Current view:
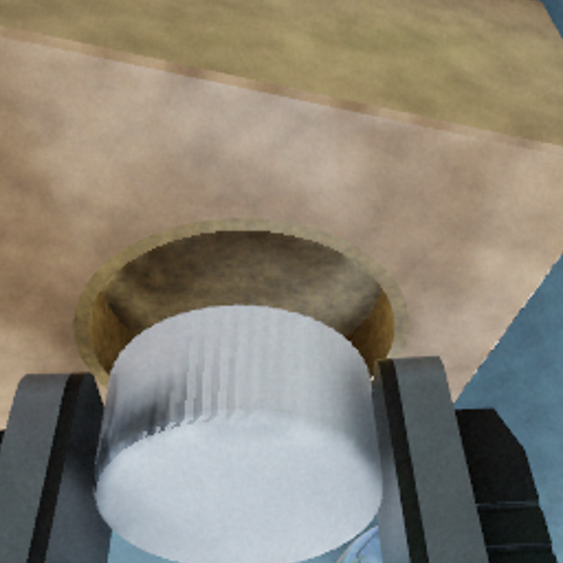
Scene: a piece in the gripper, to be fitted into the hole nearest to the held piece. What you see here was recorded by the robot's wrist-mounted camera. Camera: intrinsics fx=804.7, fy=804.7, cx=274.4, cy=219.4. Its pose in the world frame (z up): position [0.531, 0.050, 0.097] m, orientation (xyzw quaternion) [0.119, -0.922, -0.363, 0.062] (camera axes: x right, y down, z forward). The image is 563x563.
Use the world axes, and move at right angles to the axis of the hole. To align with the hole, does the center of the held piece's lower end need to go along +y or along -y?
-y
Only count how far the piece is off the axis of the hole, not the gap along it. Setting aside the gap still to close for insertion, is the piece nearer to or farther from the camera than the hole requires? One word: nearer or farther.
farther
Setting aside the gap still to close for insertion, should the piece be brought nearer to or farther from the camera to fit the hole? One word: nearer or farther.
nearer
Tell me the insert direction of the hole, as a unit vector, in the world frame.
[0.00, 0.00, -1.00]
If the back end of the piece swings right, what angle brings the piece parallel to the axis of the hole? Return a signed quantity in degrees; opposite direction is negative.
0.4
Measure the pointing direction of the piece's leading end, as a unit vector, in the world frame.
[-0.01, 0.03, -1.00]
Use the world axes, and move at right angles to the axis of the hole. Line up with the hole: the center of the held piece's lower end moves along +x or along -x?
+x
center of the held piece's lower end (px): (240, 385)
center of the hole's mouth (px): (242, 339)
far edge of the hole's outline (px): (242, 424)
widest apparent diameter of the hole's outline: 305 px
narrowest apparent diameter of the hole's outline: 193 px
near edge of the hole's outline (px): (243, 230)
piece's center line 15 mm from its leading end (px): (239, 497)
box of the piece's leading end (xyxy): [110, 296, 369, 457]
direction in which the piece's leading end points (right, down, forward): [-0.02, -0.66, 0.75]
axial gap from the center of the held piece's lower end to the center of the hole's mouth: 4.2 mm
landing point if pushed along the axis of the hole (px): (240, 358)
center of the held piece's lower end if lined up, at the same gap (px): (242, 367)
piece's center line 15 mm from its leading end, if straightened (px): (240, 499)
